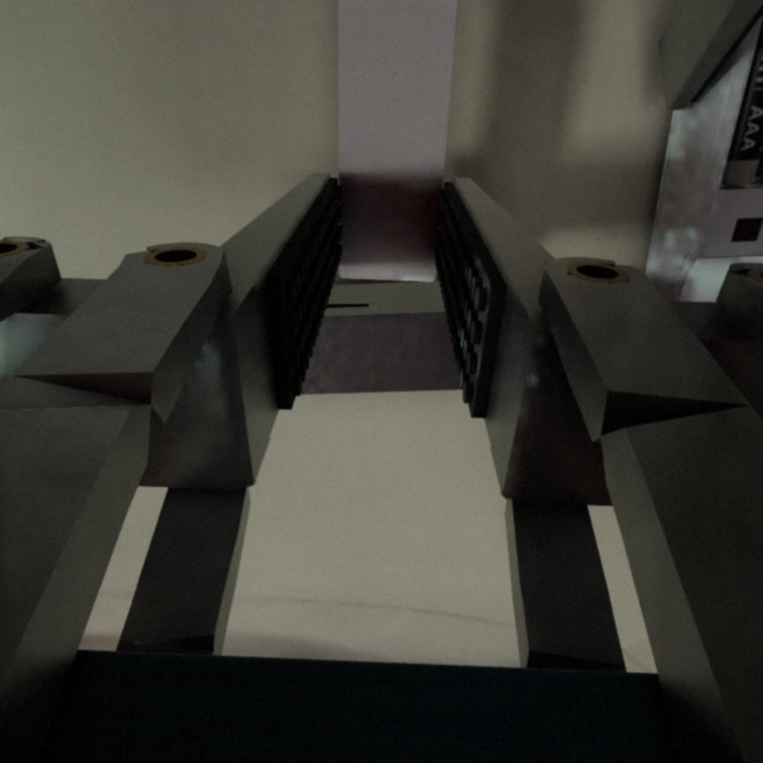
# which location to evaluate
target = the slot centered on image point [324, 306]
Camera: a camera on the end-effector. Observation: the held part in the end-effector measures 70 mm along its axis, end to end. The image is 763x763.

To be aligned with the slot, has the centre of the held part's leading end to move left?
yes
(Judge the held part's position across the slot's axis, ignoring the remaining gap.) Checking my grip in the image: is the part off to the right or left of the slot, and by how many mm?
Right, 18 mm
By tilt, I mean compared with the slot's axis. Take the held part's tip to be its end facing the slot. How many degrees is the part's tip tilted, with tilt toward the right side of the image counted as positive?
-5°
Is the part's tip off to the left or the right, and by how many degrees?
The left, 5°
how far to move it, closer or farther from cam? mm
farther, 12 mm
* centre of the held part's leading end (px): [387, 279]
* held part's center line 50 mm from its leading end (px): [395, 60]
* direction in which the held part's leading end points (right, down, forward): [-0.03, 0.91, 0.41]
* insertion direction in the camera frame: [0.05, 0.91, 0.42]
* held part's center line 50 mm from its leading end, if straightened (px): [377, 60]
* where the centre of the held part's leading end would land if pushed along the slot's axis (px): [388, 314]
